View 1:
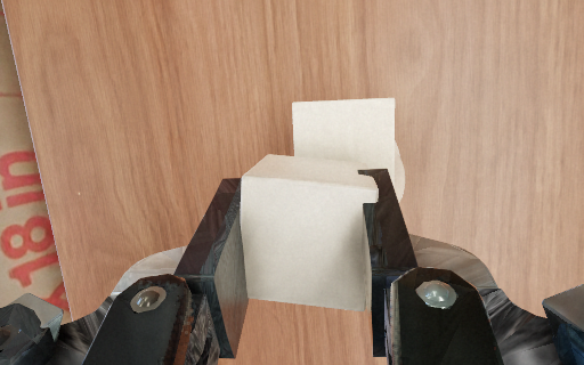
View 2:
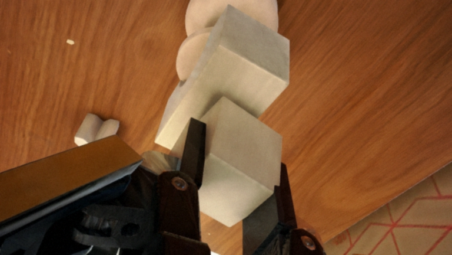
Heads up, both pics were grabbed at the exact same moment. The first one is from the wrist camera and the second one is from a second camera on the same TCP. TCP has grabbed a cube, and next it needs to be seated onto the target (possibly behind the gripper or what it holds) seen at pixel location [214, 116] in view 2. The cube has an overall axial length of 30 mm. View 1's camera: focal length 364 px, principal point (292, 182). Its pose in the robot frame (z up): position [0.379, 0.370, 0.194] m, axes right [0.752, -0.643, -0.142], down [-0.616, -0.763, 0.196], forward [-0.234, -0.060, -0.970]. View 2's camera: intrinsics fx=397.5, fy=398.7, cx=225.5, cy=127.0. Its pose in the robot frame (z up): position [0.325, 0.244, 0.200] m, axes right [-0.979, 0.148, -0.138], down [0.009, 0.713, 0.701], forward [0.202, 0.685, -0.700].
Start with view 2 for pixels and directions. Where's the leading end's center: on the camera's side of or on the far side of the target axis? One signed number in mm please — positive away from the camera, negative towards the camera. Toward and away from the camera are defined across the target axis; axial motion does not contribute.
3.6
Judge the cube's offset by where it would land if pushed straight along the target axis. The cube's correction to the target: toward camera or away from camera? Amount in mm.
Toward camera, 3.6 mm.
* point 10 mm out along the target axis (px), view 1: (344, 212)
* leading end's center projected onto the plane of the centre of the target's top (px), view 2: (233, 127)
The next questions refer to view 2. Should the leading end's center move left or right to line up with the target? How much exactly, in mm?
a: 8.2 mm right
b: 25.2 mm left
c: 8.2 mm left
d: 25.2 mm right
c
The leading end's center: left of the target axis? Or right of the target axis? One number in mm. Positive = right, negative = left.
8.2
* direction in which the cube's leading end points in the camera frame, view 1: [0.11, -0.22, 0.97]
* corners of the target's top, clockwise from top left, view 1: (291, 101), (395, 96), (394, 297), (300, 295)
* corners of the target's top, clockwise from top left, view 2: (218, 44), (290, 84), (211, 169), (153, 142)
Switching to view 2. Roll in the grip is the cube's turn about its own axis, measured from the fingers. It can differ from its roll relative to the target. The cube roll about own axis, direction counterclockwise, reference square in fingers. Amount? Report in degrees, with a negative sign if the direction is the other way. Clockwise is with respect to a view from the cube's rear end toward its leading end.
-8
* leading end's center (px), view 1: (313, 205)
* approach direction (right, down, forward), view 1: [0.14, -0.20, 0.97]
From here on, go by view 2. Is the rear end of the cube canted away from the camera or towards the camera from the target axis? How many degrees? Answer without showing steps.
towards, 2°
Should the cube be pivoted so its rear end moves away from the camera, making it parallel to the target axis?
yes
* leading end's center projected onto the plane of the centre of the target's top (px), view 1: (314, 202)
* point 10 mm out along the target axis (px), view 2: (210, 134)
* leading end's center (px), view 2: (231, 135)
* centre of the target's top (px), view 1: (344, 203)
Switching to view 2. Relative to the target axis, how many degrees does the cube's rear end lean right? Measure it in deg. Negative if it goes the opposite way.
-1
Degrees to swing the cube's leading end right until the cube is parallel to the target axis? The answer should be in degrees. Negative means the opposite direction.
-1
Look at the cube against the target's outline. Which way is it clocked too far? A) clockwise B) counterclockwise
A
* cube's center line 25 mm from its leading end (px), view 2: (221, 184)
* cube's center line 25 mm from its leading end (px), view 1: (307, 237)
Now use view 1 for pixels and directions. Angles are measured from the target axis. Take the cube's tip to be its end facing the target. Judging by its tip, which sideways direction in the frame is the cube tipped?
Left
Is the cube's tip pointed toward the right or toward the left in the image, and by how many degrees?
Toward the left, 2°
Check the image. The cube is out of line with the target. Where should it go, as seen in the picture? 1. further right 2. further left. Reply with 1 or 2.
1
